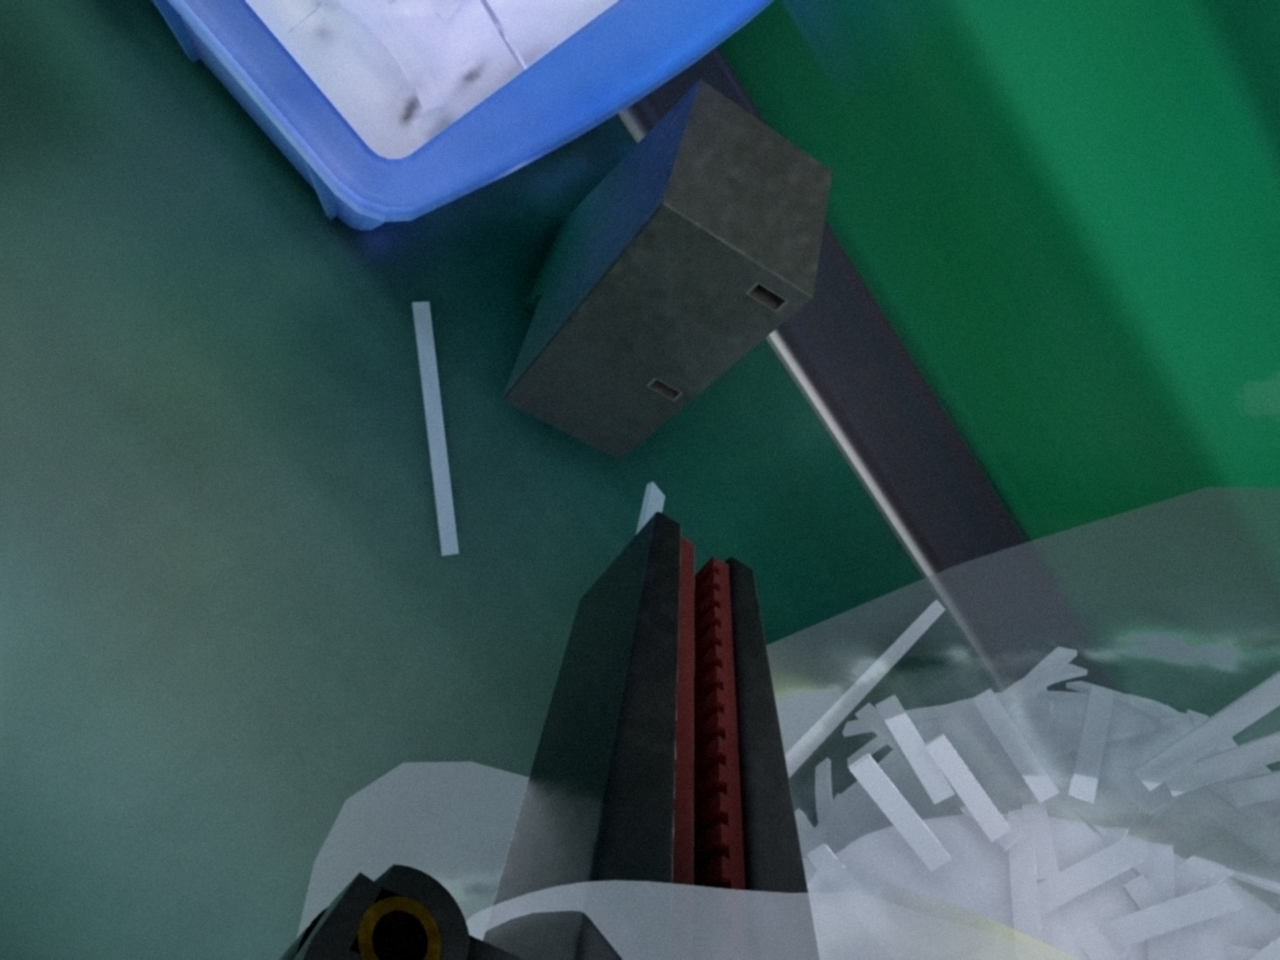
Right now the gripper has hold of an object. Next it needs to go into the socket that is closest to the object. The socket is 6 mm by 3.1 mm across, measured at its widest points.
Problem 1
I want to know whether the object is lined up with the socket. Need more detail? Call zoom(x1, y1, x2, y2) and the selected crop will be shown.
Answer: zoom(560, 340, 780, 560)
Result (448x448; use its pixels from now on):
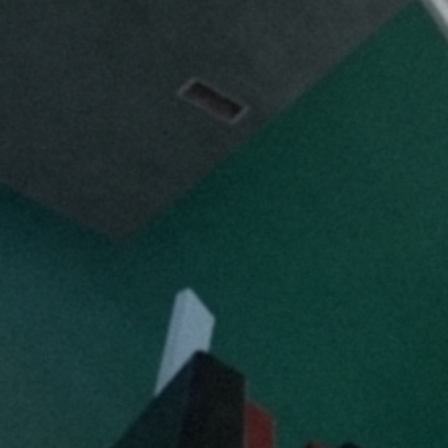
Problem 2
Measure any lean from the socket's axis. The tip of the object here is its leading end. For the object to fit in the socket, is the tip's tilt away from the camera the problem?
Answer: Yes
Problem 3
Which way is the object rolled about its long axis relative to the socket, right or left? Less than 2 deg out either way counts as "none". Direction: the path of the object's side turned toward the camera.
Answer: right
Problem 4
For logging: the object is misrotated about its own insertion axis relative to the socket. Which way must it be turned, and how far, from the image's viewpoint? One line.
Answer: counterclockwise 21 degrees
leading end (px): (195, 306)
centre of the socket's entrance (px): (213, 101)
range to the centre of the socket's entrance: 18.9 cm
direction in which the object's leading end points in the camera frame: [0.15, -0.64, 0.76]
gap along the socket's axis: 25.2 mm
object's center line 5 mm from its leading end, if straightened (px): (185, 349)
